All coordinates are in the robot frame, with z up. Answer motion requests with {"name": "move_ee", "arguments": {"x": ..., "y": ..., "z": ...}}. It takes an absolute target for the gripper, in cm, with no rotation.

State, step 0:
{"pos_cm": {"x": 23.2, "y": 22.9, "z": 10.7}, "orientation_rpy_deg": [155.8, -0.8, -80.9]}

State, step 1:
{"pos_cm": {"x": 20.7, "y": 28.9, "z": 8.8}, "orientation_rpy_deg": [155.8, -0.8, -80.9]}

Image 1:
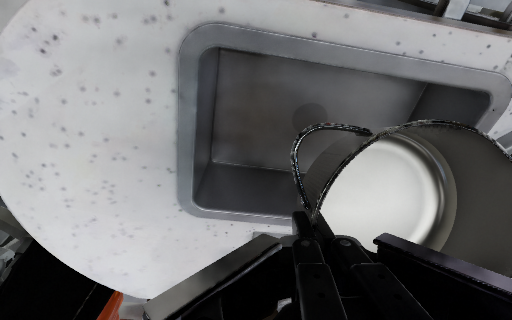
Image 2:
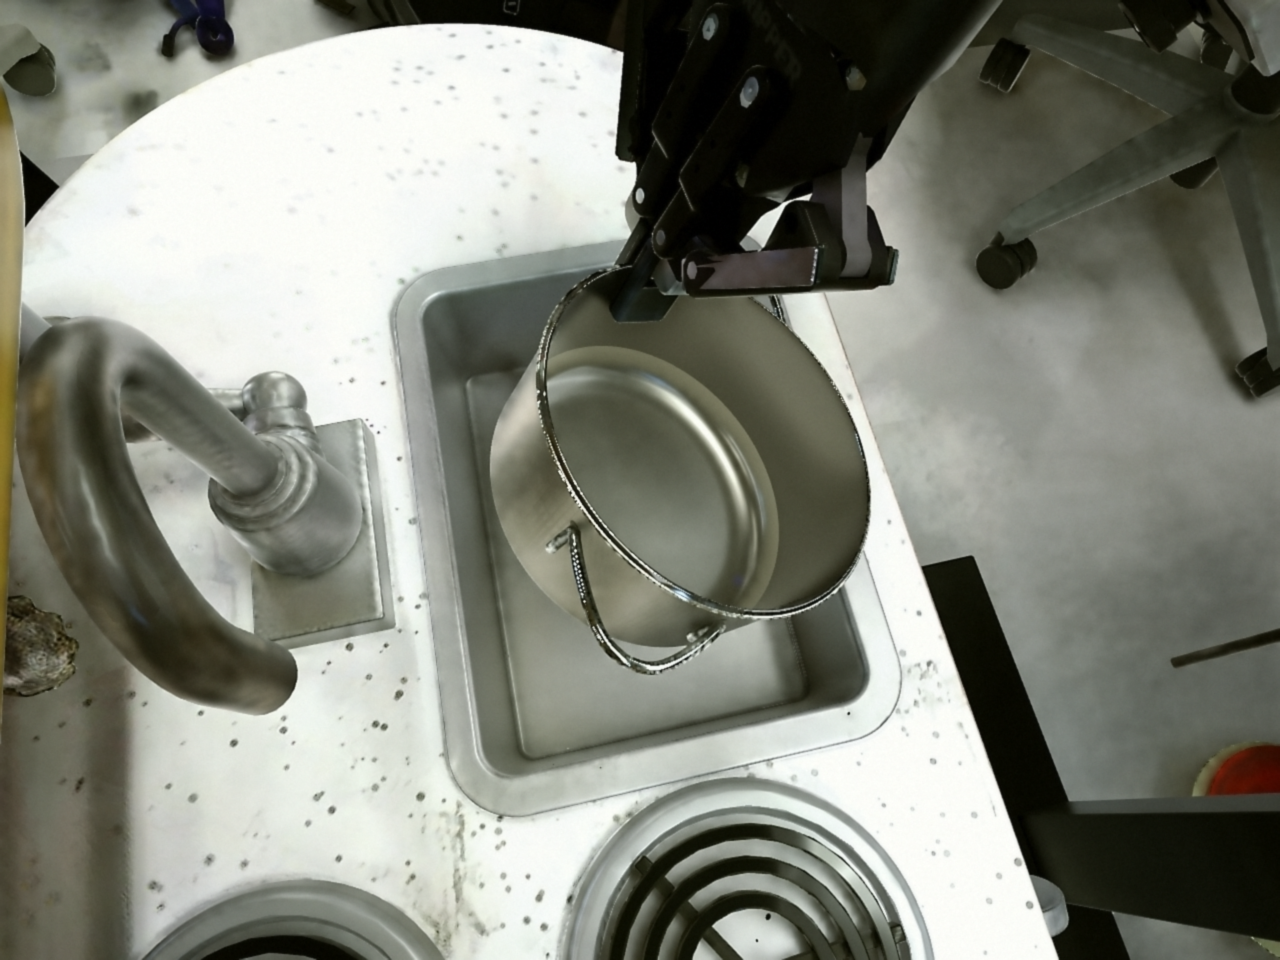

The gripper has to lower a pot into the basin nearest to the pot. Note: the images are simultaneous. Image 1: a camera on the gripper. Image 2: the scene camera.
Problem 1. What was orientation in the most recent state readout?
[155.8, -0.8, -80.9]
